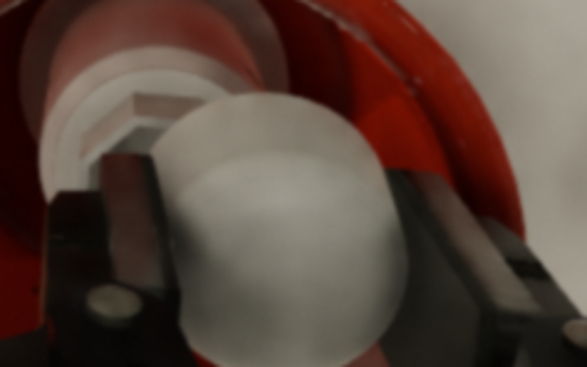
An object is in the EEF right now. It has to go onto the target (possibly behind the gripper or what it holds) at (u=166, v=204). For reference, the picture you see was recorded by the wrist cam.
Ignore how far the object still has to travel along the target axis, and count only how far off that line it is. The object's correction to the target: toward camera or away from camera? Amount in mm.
Away from camera, 2.8 mm.
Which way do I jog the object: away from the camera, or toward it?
away
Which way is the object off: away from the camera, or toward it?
toward
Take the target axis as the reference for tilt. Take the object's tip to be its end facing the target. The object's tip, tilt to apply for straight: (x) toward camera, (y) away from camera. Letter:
y
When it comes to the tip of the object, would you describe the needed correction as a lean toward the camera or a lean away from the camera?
Away
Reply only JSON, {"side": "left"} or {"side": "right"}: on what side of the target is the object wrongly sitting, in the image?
{"side": "right"}
